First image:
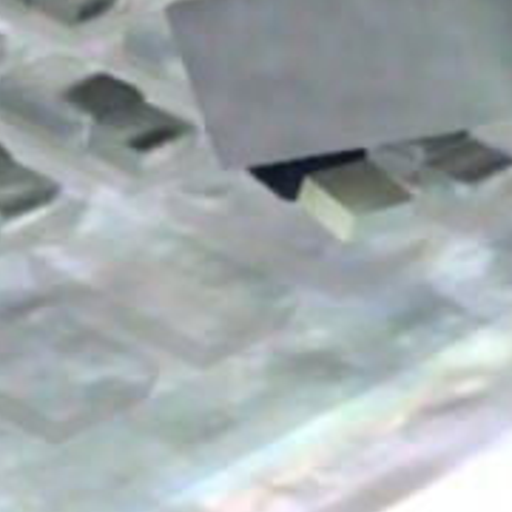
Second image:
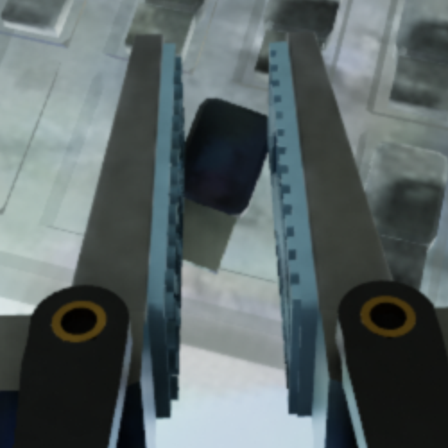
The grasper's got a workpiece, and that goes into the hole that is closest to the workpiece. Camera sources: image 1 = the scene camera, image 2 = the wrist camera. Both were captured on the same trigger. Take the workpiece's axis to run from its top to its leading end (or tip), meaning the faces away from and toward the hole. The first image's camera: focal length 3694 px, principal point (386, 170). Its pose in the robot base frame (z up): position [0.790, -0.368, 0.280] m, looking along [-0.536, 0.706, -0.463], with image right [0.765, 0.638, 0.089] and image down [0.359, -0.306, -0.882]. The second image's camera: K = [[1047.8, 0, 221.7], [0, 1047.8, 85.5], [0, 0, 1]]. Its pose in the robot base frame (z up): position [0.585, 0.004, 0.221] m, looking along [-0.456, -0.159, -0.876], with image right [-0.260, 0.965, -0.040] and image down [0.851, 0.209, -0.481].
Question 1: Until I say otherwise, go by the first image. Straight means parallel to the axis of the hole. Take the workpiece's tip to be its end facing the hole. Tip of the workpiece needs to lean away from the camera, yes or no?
No
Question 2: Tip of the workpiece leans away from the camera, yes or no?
Yes
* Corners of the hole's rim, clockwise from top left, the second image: (226, 97), (323, 118), (281, 284), (177, 258)
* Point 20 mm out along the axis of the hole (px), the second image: (251, 140)
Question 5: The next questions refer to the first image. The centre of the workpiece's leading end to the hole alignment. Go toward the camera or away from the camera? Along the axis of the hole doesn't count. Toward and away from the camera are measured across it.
Away
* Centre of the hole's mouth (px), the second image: (252, 186)
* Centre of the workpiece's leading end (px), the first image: (302, 182)
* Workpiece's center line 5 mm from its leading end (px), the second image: (213, 182)
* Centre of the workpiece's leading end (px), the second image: (214, 188)
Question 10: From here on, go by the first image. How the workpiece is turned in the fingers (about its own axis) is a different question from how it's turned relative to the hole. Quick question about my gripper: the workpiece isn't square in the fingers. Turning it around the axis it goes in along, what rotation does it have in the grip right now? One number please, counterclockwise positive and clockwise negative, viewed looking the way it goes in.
-21°
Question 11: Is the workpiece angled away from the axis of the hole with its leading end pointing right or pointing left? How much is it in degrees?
12° left
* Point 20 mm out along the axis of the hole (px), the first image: (307, 77)
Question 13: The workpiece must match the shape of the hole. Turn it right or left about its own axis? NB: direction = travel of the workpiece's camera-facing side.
Right
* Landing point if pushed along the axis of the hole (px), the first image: (298, 235)
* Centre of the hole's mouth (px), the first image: (296, 207)
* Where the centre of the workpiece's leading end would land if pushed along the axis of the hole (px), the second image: (216, 205)
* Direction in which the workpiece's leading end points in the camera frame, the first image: [-0.29, 0.81, 0.50]
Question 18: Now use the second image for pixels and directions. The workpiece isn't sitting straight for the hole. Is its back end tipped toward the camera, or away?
Toward
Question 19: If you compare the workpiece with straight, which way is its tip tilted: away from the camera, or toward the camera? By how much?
Away from the camera, 13 degrees
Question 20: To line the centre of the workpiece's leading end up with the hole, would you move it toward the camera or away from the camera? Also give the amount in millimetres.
3.2 mm away
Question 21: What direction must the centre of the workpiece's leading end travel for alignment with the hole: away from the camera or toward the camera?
Away
